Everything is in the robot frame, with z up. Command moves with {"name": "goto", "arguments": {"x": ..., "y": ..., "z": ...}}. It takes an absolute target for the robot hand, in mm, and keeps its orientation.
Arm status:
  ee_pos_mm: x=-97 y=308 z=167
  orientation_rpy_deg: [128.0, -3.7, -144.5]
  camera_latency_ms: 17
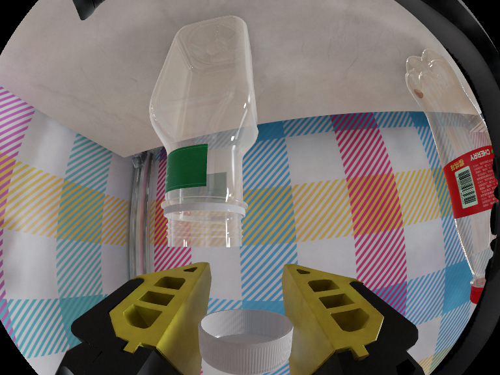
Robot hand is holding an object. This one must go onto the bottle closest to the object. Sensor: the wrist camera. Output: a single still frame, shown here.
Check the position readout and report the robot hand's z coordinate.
167 mm
